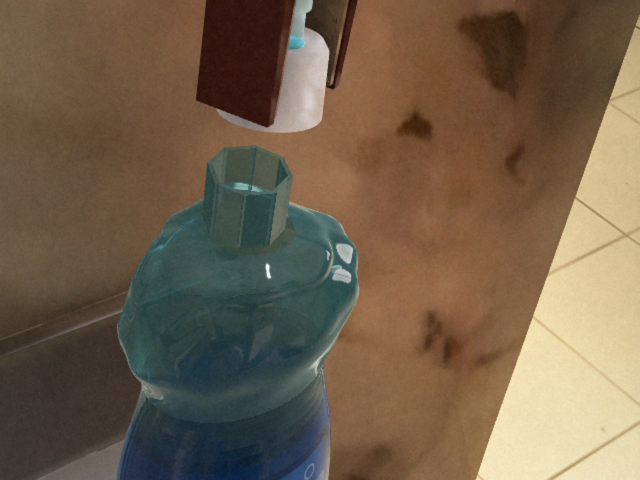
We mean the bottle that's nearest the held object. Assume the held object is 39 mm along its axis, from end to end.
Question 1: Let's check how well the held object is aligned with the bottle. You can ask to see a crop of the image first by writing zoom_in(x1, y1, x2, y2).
zoom_in(120, 40, 330, 250)
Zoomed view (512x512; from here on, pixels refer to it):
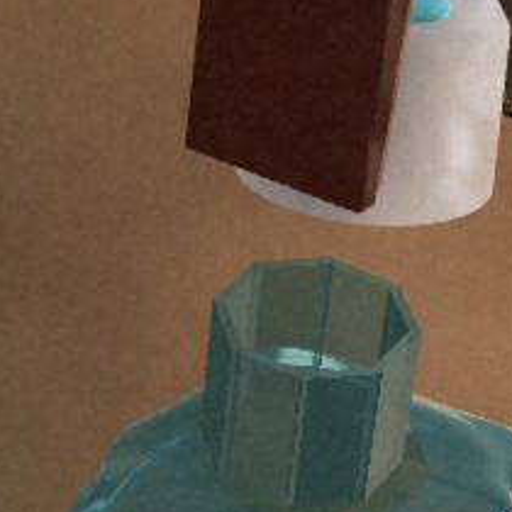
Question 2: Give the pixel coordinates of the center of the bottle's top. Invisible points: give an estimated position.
[317, 316]
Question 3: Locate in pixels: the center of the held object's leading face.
[364, 174]
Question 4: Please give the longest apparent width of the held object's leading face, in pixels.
258 px
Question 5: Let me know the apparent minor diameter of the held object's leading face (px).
96 px
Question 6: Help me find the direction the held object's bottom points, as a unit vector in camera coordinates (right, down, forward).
[-0.11, 0.88, 0.46]
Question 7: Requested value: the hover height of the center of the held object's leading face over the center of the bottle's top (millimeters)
17.6 mm
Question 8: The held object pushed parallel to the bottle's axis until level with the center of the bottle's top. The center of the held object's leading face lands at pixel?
[348, 292]
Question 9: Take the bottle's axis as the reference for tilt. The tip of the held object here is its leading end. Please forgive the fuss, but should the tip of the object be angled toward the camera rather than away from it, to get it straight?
No
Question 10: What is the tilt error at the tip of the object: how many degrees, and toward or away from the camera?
12° toward the camera
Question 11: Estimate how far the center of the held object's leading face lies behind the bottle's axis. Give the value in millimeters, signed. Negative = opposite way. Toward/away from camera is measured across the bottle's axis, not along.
+5.8
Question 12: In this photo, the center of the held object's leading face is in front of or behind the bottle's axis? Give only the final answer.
behind
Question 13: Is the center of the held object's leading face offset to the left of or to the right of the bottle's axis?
right
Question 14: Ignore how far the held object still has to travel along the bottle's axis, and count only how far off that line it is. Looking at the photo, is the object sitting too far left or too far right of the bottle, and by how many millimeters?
Too far right, 3.5 mm
